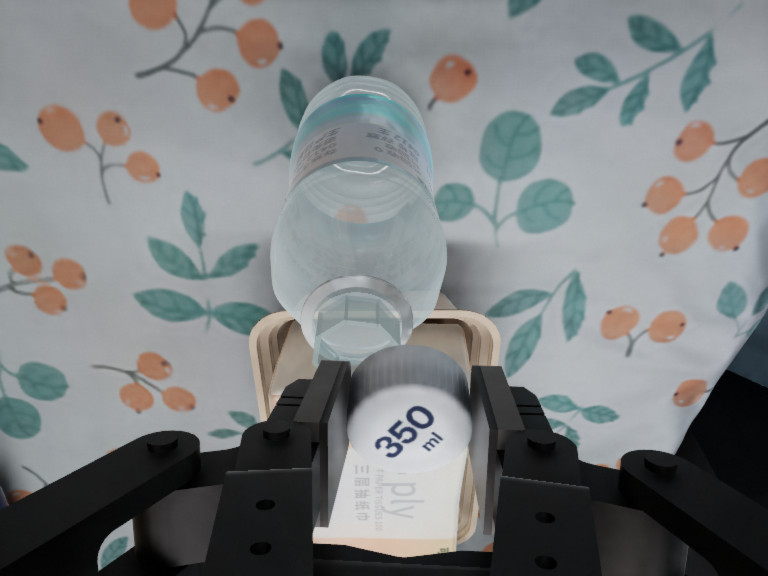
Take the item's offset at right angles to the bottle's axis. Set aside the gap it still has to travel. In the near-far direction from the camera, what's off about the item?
It's too near the camera.
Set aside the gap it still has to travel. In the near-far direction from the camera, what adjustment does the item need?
Move it farther from the camera.
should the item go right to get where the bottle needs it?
no
